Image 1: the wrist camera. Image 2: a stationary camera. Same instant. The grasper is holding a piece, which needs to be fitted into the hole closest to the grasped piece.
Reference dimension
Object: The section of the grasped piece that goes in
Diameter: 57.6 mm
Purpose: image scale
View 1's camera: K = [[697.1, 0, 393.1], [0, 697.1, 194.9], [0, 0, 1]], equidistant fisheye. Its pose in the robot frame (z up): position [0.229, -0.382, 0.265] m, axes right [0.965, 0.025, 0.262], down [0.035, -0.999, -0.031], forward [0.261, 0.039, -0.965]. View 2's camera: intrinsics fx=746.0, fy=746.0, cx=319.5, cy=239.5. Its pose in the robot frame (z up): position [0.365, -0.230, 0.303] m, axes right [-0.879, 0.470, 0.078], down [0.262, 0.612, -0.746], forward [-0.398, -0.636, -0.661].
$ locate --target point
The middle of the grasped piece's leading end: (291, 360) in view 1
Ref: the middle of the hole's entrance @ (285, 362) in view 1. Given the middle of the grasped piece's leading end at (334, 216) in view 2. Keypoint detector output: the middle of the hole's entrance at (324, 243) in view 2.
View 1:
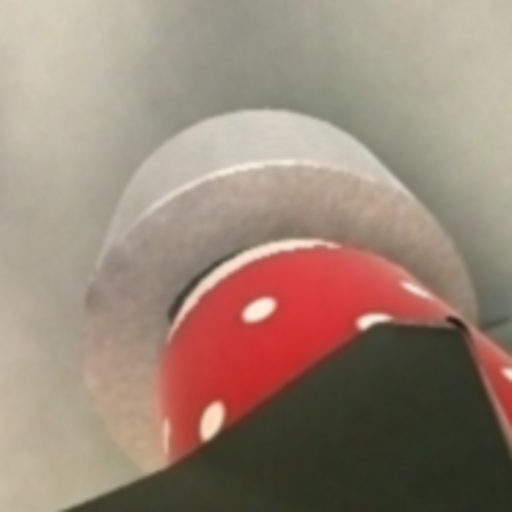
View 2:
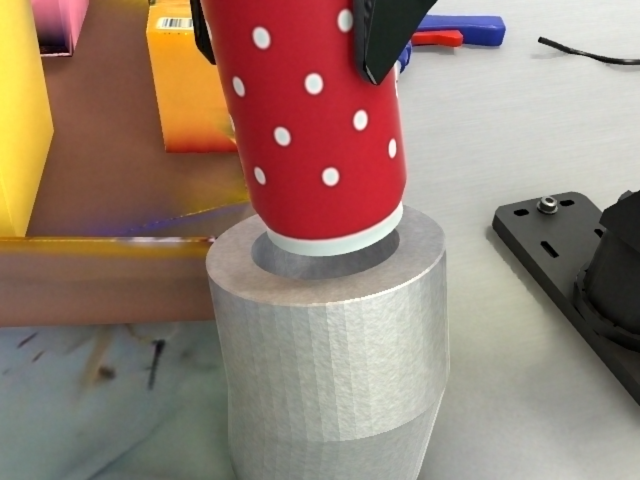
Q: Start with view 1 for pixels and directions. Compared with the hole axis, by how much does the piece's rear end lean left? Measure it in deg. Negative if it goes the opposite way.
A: -7.5

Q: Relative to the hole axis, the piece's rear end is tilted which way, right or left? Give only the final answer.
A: Right

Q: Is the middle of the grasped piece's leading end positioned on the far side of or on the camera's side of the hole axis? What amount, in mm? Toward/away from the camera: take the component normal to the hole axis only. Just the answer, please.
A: 9 mm to the camera's side

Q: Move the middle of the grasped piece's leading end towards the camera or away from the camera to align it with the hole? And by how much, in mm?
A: 9 mm away

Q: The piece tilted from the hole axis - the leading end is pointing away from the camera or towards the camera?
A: Away
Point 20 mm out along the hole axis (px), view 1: (298, 411)
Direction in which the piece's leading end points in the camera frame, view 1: [-0.38, -0.23, 0.90]
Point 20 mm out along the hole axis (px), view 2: (319, 196)
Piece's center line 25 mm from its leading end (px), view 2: (323, 157)
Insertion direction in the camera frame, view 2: [0.10, 0.90, 0.43]
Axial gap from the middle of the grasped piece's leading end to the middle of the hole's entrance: 14 mm
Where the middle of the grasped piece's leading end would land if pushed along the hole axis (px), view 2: (337, 250)
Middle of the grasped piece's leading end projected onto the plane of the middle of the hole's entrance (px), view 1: (283, 328)

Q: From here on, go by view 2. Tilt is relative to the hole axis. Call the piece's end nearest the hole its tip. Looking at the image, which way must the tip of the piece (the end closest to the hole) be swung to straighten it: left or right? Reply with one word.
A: left

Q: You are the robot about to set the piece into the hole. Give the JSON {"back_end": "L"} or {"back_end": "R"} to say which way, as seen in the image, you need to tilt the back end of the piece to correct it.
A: {"back_end": "R"}

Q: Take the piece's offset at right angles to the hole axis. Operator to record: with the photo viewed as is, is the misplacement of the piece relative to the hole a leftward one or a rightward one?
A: Rightward

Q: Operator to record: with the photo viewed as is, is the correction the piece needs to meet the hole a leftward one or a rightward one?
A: Leftward
